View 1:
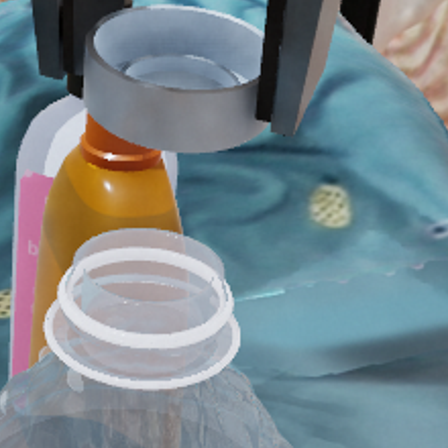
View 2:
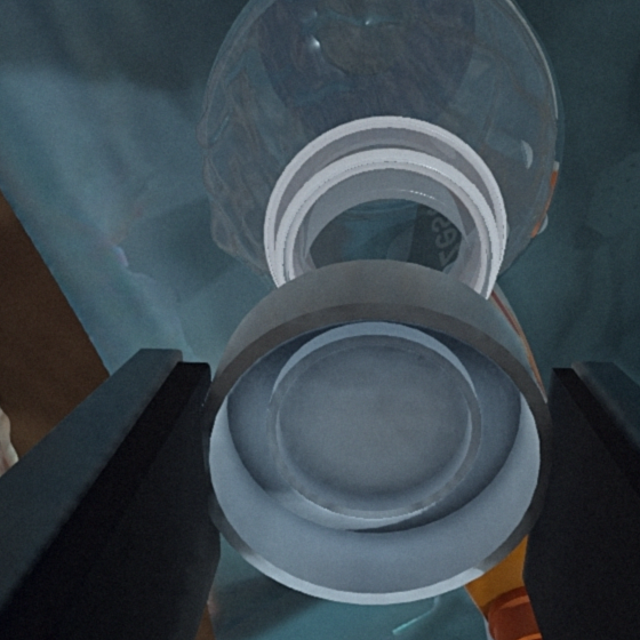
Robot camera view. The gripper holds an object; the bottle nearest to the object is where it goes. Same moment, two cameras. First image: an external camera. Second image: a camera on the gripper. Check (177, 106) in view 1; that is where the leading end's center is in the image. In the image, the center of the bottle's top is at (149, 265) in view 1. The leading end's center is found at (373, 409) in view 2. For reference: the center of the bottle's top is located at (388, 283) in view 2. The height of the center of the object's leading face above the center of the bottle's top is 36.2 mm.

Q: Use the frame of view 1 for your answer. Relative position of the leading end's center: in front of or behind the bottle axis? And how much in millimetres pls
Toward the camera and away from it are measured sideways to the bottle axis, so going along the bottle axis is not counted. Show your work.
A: View 1: leading end at (177, 106), bottle at (149, 265)
View 2: leading end at (373, 409), bottle at (388, 283)
Let g be the gap along the axis, d the offset away from view 1's camera, and s the offset to the right in view 1
s ≈ 2.4 mm
In view 1 it looks 29.2 mm out along the axis: 0.86 g + 0.52 d = 29.2
In view 2 it looks 13.2 mm out along the axis: 0.44 g + 0.89 d + 0.14 s = 13.2
Solving: g = 36.0 mm, d = -3.3 mm
Final answer: In front, 3.3 mm
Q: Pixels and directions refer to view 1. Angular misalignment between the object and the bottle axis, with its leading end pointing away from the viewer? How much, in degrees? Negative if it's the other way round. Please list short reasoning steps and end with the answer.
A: If it were straight, the object would be seen about 67° from end-on
It's seen about 61° from end-on
Its rear end leans 67 - 61 = 6° toward the viewer, so its leading end points away from the viewer
Final answer: 6
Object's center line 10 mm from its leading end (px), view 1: (182, 57)
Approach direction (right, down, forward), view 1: [-0.14, 0.87, 0.47]
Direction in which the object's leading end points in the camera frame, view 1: [-0.13, 0.82, 0.56]
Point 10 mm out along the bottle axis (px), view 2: (391, 315)
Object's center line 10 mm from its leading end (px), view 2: (373, 459)
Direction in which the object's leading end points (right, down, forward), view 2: [0.01, -0.51, 0.86]
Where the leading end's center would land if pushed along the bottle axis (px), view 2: (367, 267)
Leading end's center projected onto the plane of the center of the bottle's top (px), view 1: (160, 275)
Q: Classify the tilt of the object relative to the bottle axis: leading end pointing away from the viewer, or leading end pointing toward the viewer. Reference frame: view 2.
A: Away
